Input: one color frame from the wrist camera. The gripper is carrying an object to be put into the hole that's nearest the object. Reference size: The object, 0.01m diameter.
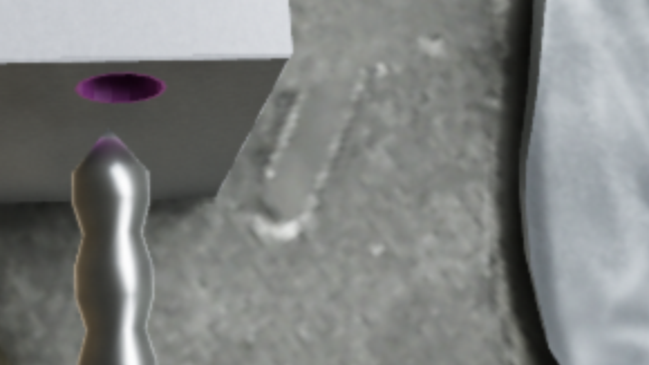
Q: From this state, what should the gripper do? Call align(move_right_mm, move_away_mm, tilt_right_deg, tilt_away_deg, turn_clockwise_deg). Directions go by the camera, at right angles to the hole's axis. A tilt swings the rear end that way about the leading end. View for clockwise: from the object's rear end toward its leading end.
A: align(1.8, 7.2, -1, -5, 0)
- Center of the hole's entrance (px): (120, 88)
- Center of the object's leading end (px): (108, 127)
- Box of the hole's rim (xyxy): [78, 74, 163, 102]
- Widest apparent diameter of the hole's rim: 85 px
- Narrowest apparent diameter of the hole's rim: 28 px
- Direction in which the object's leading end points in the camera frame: [-0.04, -0.98, 0.18]
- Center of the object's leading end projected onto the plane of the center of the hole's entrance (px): (107, 70)
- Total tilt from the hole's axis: 5°
